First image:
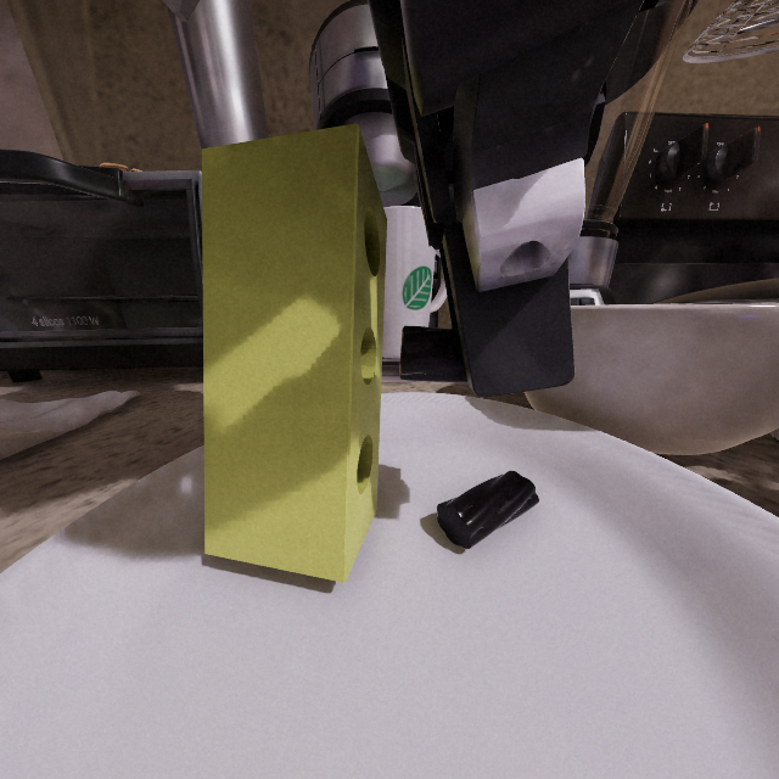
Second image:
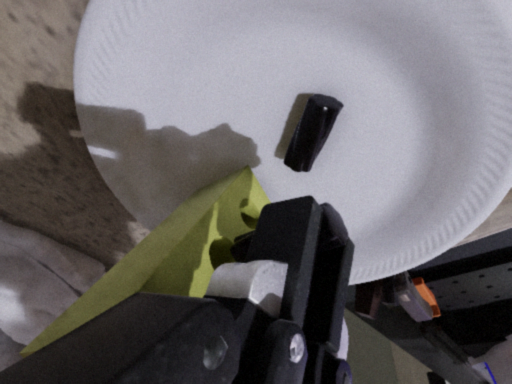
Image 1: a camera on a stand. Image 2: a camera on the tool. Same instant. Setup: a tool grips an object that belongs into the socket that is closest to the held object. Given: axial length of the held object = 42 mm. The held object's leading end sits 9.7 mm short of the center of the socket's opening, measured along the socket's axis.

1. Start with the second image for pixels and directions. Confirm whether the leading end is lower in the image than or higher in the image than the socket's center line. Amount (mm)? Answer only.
Lower, 2 mm

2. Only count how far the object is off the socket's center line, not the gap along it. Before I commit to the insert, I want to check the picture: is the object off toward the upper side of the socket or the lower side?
It's off toward the lower side in the picture.

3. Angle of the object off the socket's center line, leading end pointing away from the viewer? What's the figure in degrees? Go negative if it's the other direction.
1

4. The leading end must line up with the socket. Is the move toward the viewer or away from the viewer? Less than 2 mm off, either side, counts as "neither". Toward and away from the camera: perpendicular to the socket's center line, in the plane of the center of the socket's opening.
neither

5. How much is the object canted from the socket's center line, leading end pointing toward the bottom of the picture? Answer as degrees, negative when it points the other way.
3

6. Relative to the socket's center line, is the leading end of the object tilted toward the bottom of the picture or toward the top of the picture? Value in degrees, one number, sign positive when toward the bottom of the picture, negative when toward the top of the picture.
3

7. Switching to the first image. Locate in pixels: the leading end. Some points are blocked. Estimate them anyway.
(398, 353)

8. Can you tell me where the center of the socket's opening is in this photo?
(369, 356)

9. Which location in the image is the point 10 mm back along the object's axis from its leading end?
(431, 354)

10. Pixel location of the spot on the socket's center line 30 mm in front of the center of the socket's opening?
(467, 359)

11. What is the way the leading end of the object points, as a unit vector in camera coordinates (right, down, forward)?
[-0.99, -0.07, 0.13]

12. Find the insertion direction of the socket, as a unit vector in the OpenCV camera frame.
[-0.98, -0.05, 0.18]

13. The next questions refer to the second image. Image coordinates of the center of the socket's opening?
(224, 255)

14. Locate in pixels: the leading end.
(242, 254)

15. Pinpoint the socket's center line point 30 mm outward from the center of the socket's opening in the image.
(284, 237)

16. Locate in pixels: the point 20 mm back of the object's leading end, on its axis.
(283, 239)

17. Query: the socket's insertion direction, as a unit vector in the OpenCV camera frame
[-0.81, 0.34, 0.48]

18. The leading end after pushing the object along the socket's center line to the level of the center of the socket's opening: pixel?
(225, 259)

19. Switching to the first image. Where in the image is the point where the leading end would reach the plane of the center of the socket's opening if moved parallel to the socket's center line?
(368, 352)

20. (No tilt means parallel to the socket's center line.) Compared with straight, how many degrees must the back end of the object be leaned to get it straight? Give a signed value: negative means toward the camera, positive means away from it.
-3°
